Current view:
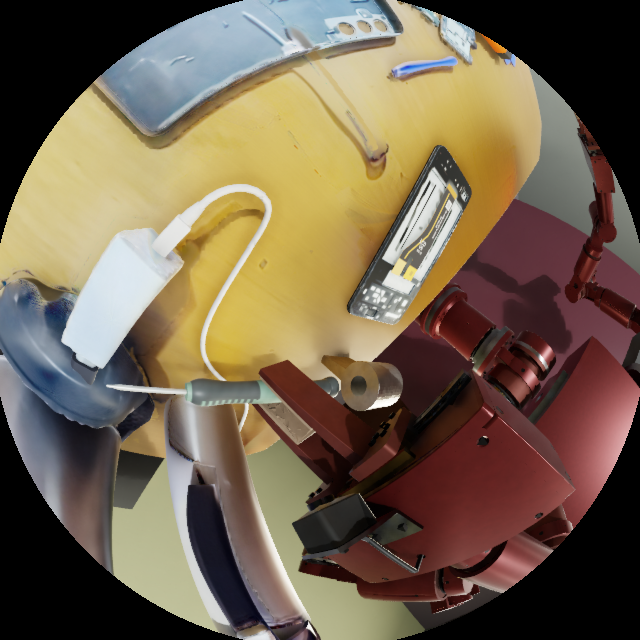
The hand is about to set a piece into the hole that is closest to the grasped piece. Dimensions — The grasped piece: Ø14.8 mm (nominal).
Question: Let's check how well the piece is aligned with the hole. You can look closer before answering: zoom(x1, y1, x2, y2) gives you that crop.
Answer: zoom(290, 340, 390, 440)
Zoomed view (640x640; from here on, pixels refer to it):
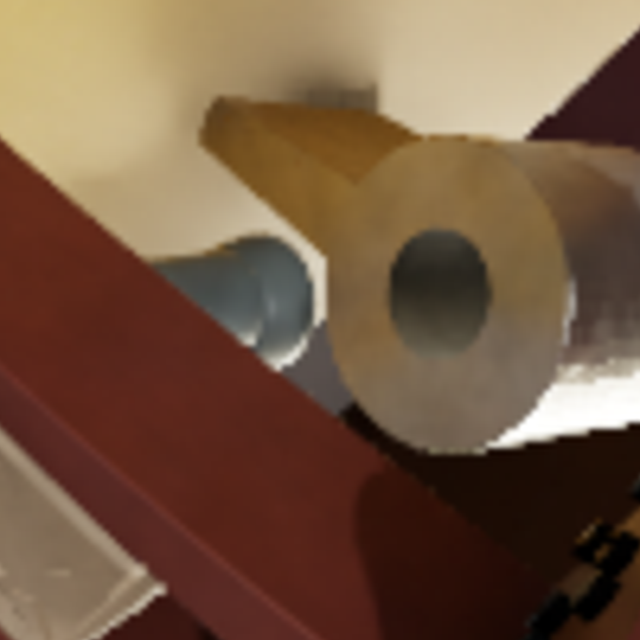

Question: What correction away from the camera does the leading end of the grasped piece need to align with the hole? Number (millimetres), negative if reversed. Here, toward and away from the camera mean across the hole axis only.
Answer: 0

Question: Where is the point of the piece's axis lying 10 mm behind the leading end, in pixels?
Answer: (212, 305)

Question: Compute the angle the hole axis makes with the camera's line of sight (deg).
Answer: 40

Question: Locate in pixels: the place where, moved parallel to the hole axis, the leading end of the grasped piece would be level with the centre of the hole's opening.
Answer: (436, 294)

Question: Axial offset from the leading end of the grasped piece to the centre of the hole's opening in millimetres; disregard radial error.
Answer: 27 mm

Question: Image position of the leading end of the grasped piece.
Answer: (277, 299)

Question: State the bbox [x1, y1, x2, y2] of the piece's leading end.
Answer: [233, 237, 325, 360]

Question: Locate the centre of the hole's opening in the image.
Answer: (437, 294)

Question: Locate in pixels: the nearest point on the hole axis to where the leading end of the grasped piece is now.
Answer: (279, 298)

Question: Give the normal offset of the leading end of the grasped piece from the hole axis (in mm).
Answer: 0
